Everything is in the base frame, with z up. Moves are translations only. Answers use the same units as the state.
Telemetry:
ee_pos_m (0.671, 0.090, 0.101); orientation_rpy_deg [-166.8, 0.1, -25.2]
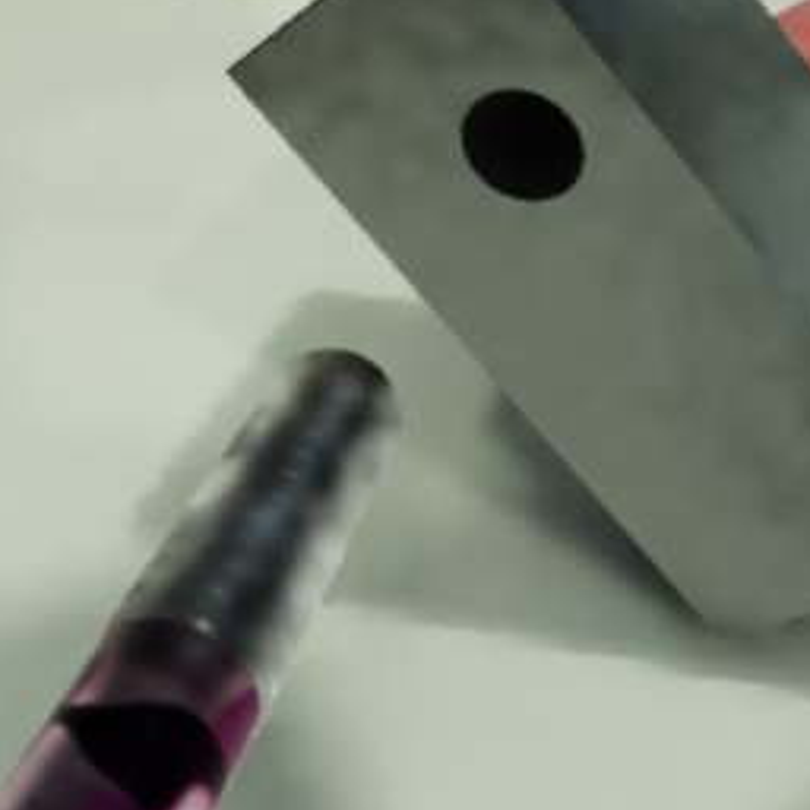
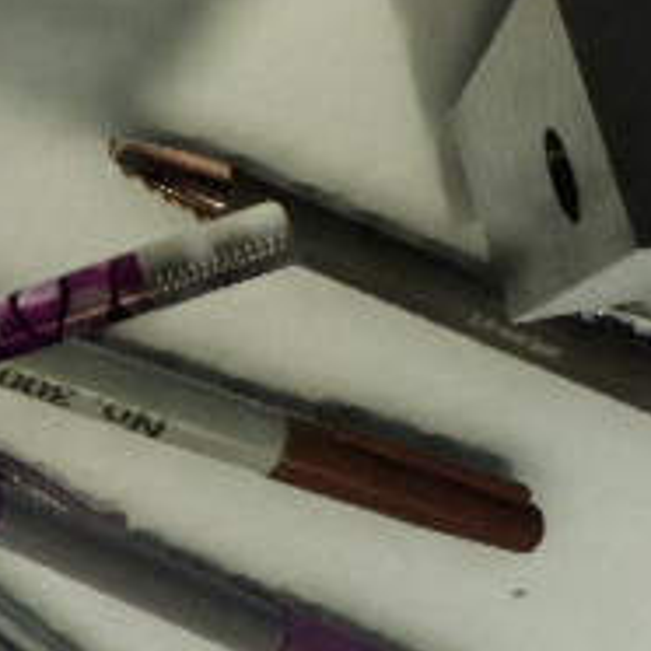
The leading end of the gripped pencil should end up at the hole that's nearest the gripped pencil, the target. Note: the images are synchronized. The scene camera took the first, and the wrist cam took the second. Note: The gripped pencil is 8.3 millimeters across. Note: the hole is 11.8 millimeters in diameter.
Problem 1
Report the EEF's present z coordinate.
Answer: 0.101 m
